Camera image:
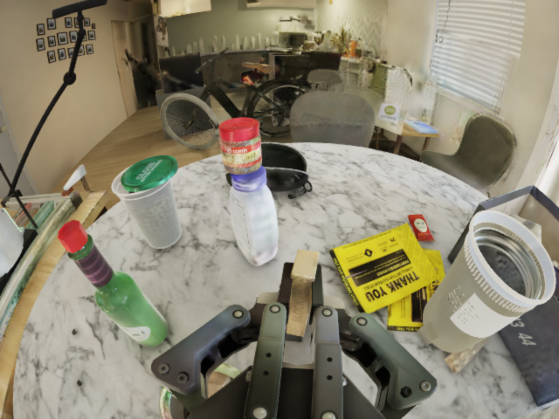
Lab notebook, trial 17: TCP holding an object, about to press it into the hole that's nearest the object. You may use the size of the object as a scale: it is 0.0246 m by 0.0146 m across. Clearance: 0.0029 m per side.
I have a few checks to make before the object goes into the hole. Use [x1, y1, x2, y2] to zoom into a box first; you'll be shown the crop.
[220, 230, 380, 390]
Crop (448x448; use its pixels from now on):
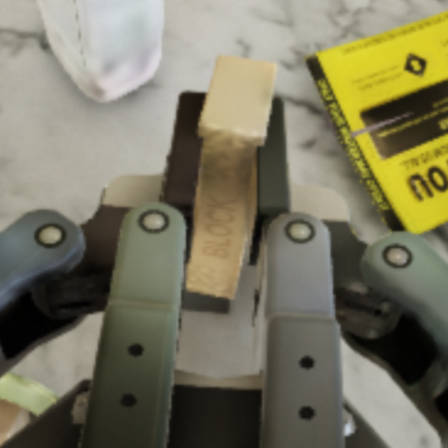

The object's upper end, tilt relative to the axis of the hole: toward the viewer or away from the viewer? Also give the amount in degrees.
away, 7°

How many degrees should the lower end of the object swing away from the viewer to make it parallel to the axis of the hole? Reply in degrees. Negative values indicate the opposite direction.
7

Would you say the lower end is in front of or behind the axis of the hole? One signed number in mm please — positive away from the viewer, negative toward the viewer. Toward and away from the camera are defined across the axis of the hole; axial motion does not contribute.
-4.2

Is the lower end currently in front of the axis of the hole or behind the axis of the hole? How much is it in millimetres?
in front, 4.2 mm

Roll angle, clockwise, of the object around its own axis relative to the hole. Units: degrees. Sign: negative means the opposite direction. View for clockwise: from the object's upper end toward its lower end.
7

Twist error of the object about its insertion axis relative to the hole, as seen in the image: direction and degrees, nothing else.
clockwise 7°

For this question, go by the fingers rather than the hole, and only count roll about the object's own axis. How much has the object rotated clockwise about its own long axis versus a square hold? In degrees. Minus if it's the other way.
8

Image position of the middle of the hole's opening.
(206, 270)

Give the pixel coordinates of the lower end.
(217, 262)

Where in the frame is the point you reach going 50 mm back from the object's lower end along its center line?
(231, 162)

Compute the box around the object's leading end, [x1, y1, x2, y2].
[184, 226, 247, 300]

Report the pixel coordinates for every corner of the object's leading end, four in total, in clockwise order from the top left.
(201, 226), (247, 234), (233, 300), (184, 291)

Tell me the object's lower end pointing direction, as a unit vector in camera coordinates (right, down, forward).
[-0.02, 0.84, 0.54]

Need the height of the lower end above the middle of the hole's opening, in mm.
17.4 mm

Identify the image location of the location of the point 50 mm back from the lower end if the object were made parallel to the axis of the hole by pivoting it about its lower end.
(228, 182)

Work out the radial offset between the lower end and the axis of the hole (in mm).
5.2 mm
